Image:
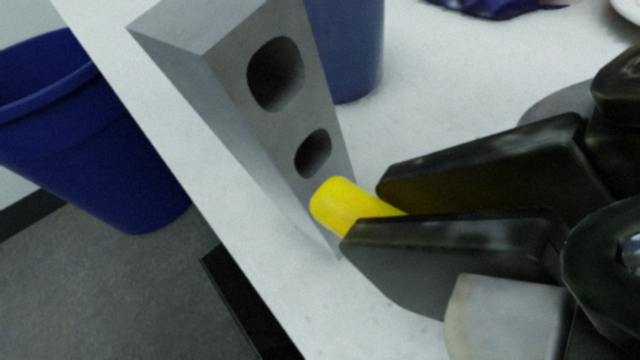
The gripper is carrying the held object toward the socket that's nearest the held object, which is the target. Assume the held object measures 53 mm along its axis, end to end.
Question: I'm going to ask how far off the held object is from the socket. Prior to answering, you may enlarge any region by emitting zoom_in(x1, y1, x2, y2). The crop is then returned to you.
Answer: zoom_in(200, 90, 390, 280)
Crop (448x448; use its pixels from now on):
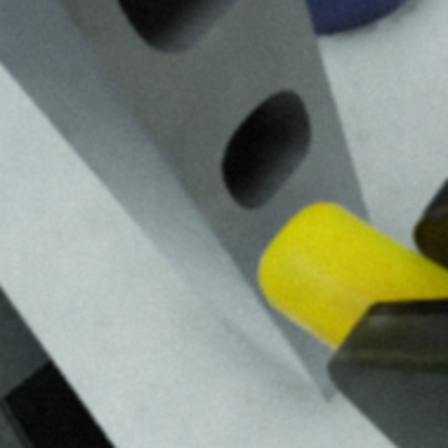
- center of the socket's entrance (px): (269, 152)
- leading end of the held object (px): (285, 243)
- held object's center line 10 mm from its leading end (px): (363, 293)
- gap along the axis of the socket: 11 mm
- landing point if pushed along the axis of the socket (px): (216, 202)
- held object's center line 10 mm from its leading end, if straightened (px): (360, 287)
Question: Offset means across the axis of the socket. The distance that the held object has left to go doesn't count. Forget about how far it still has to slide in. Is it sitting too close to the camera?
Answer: Yes
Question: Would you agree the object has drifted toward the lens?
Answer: Yes
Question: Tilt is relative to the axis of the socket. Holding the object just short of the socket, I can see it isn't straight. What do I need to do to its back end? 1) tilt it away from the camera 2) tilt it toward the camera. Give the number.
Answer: 2
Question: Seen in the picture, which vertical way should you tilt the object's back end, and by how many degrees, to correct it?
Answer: Up, 2°
